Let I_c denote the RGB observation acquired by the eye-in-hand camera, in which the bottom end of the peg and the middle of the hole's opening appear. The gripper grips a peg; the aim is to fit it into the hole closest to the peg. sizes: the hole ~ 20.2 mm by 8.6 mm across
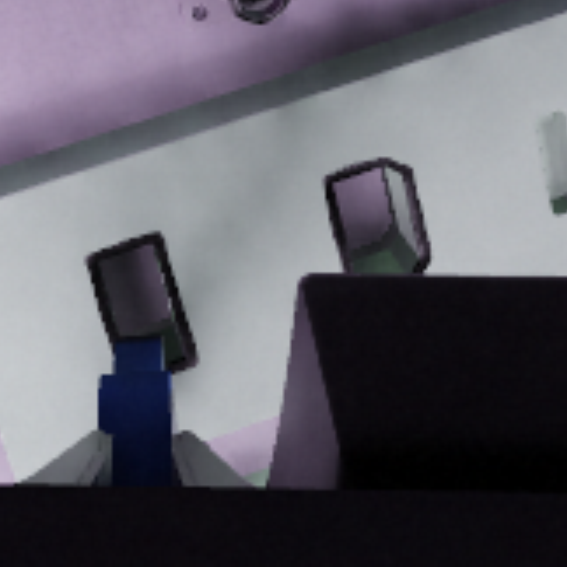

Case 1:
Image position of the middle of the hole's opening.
[142, 311]
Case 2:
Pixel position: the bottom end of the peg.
[145, 389]
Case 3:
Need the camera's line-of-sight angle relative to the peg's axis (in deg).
41°
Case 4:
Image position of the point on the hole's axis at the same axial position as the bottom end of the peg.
[149, 333]
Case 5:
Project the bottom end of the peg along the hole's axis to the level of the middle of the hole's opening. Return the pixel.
[138, 367]
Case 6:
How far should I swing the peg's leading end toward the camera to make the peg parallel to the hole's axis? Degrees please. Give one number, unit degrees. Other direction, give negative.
-1
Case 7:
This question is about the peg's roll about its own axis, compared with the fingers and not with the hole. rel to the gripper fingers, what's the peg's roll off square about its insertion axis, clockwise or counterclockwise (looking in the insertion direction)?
counterclockwise
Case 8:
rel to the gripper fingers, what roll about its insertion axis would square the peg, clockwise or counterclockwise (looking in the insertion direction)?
clockwise
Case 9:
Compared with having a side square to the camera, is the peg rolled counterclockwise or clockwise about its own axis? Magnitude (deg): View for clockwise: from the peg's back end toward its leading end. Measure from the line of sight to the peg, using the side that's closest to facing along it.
counterclockwise, 8°
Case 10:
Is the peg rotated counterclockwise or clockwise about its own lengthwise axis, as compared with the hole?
clockwise
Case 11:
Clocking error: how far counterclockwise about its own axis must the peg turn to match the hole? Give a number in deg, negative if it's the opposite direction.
8
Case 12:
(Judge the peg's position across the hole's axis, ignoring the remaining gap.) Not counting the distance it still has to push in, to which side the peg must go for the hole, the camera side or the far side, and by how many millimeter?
To the camera side, 9 mm.
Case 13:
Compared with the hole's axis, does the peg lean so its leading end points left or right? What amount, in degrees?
right, 12°
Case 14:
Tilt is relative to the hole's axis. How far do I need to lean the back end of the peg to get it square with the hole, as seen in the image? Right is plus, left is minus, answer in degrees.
12°
